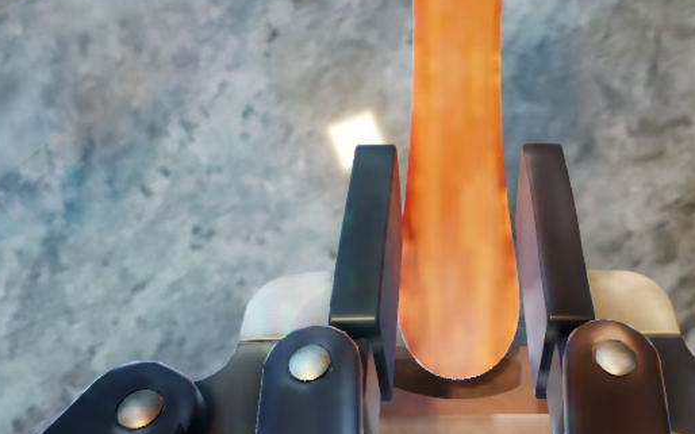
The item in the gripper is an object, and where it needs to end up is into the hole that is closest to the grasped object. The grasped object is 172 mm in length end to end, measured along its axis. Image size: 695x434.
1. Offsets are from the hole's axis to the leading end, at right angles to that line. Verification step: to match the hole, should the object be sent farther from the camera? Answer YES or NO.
YES
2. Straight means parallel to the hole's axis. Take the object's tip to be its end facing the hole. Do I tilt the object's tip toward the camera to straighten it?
Yes.
